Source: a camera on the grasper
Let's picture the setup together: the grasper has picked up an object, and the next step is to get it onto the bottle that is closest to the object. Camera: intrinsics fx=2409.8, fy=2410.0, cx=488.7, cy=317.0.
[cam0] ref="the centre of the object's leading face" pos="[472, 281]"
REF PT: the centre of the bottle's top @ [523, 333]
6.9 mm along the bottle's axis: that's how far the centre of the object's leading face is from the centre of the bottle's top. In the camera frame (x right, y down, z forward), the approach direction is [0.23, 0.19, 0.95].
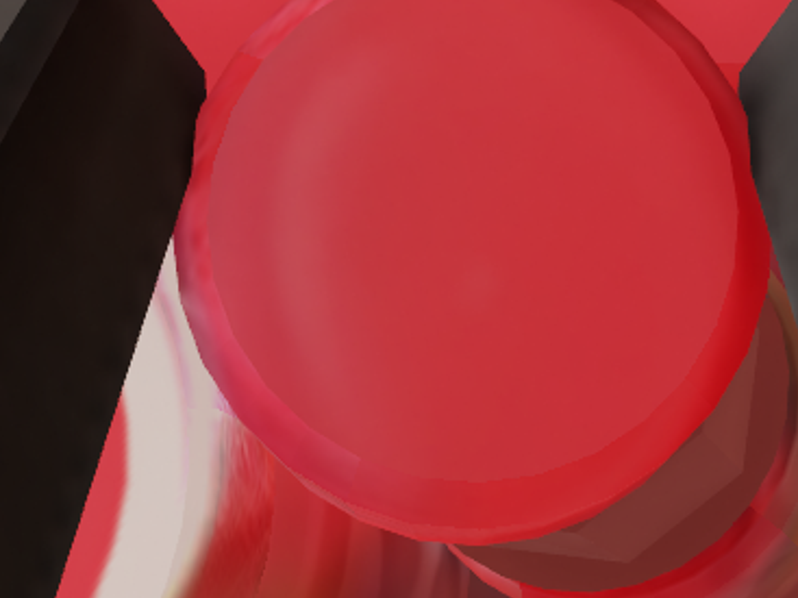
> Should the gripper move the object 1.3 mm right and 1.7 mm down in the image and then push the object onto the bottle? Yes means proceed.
No. Tilt the object's rear end 14° left and 3° up in the image, pivoting on its leading end. Then make that move, and guide it straight on.
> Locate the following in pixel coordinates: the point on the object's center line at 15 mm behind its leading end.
[472, 233]
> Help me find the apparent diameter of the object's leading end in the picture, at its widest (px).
525
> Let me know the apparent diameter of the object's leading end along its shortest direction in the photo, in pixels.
514
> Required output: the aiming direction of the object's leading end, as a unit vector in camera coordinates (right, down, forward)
[-0.01, 0.14, 0.99]
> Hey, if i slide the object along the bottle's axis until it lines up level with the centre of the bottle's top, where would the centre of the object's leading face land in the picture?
[500, 306]
